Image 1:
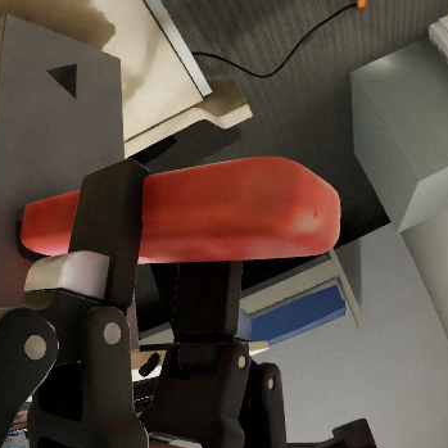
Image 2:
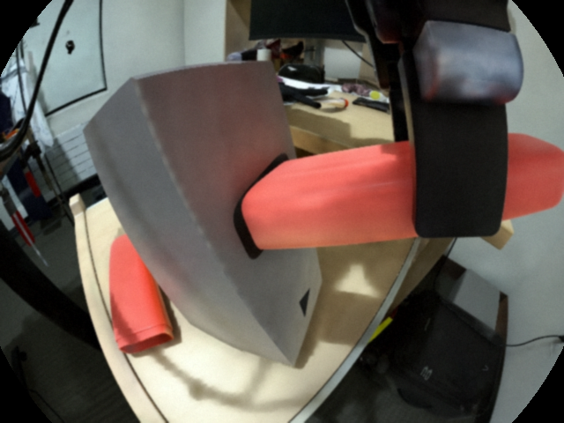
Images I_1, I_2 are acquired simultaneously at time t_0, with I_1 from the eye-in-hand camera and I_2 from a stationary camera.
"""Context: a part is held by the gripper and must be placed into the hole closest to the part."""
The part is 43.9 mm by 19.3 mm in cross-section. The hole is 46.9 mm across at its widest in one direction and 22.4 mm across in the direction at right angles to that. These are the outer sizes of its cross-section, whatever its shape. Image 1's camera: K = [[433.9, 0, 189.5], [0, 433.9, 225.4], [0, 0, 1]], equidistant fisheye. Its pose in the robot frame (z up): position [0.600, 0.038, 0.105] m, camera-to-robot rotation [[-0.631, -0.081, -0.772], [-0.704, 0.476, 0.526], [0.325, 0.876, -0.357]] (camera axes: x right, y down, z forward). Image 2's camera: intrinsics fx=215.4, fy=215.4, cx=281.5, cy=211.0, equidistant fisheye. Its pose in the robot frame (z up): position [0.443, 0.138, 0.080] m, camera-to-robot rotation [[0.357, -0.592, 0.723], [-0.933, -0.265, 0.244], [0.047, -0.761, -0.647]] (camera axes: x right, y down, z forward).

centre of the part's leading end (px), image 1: (70, 235)
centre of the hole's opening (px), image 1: (67, 235)
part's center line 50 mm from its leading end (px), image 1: (156, 224)
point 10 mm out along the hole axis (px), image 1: (82, 230)
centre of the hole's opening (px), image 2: (271, 198)
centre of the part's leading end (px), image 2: (276, 197)
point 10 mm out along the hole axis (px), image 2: (297, 198)
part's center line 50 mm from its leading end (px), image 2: (422, 177)
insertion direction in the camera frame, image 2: [-0.91, -0.01, 0.42]
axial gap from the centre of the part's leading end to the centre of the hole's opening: 2.0 mm
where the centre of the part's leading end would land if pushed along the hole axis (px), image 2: (271, 197)
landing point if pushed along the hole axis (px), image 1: (67, 236)
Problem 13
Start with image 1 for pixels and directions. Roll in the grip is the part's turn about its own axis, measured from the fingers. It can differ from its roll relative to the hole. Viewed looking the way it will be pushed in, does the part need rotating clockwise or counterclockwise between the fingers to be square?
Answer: clockwise
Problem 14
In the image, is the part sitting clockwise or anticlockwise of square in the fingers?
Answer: anticlockwise
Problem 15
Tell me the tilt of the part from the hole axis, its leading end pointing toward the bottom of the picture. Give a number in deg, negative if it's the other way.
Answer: -5
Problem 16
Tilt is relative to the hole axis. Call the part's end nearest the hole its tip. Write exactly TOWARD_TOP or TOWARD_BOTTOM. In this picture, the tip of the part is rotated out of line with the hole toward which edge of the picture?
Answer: TOWARD_TOP
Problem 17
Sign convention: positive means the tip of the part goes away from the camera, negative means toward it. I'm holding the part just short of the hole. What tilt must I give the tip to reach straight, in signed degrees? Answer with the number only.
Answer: -5
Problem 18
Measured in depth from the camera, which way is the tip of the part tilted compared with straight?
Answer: Away from the camera
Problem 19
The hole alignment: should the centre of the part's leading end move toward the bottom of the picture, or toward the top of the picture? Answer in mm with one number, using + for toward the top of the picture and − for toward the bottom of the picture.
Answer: 0.2
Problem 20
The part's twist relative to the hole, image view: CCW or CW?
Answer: CW
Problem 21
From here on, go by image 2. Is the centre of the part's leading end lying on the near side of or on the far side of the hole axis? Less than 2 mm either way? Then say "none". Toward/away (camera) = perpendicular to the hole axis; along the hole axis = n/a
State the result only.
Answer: none
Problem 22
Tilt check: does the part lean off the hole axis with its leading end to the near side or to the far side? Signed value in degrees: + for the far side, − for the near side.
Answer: 1
